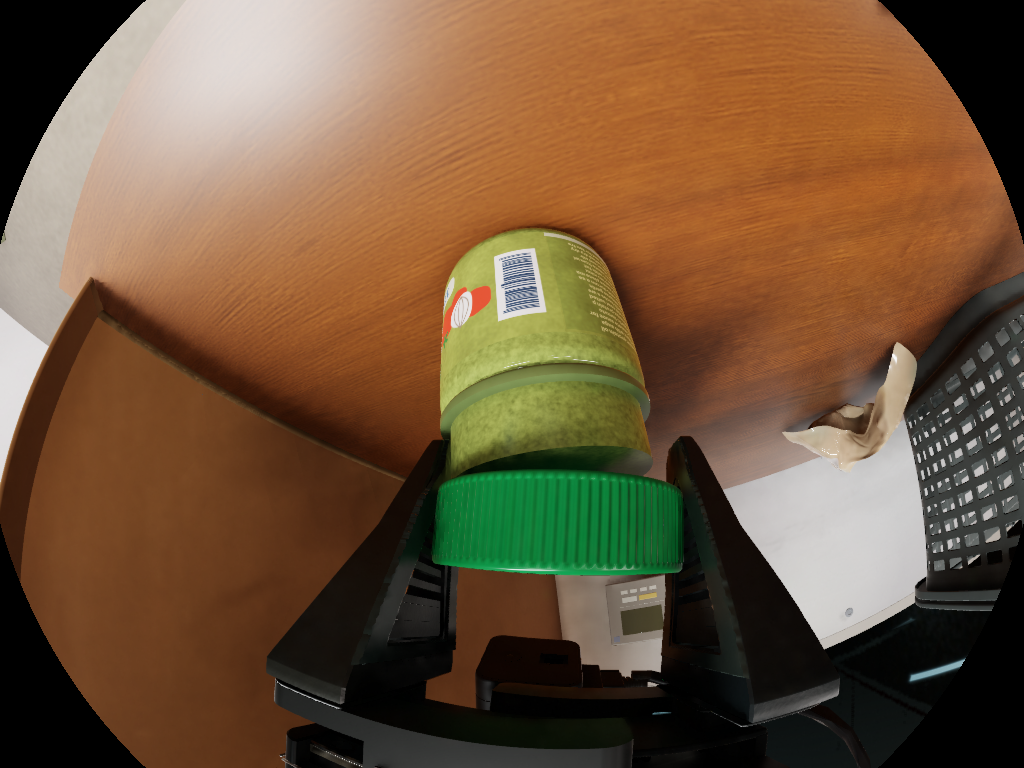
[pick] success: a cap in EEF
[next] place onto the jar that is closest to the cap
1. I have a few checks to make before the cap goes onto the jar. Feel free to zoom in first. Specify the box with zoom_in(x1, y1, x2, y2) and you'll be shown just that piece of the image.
zoom_in(380, 300, 750, 670)
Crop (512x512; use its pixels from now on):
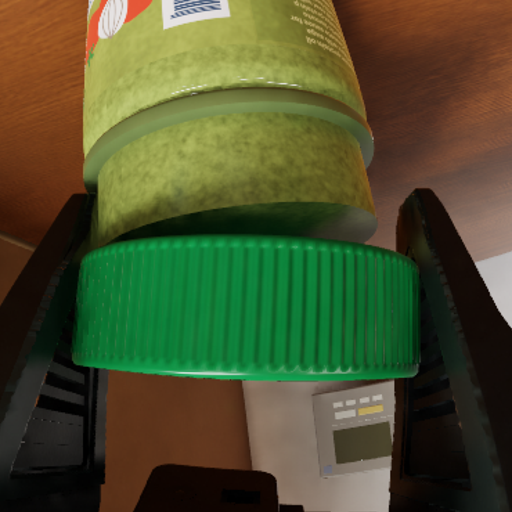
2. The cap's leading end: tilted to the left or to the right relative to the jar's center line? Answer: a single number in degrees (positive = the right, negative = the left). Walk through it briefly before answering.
Leading end at [249, 280]
20 mm back along its center line: [244, 379]
If it were straight, that would be at [260, 378]
The difference has a component of 16.2 px to the left
At about 5.22 px/mm, that's 16.2 / 5.22 = 3.1 mm
Its rear end leans asin(3.1 / 20) = 9° that way, so its leading end points to the right
So: 9
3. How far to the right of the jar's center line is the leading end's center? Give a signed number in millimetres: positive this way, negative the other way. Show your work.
Leading end at [249, 280], jar at [239, 254]
Gap along the axis ≈ 7.0 mm
Pushed straight on, it lands at [245, 248]
Its miss has a component of 6.7 px to the right
Scale that way ≈ 4.78 px/mm
Offset = 6.7 / 4.78 = 1.4 mm
So: 1.4
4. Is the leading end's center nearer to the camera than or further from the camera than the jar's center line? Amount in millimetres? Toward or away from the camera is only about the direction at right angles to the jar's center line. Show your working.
Leading end at [249, 280], jar at [239, 254]
Gap along the axis ≈ 7.0 mm
Pushed straight on, it lands at [245, 248]
Its miss has a component of 5.2 px nearer to the camera
Scale that way ≈ 1.24 px/mm
Offset = 5.2 / 1.24 = 4.2 mm
So: nearer, 4.2 mm
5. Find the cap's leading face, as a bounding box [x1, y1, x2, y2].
[81, 233, 417, 305]
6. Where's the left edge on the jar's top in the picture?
[101, 268]
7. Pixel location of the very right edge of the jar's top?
[376, 233]
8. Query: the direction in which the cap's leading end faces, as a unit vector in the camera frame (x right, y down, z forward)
[0.08, -0.87, 0.49]
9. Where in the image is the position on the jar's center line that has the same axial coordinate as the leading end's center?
[243, 285]
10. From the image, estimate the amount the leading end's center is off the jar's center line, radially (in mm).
4.4 mm
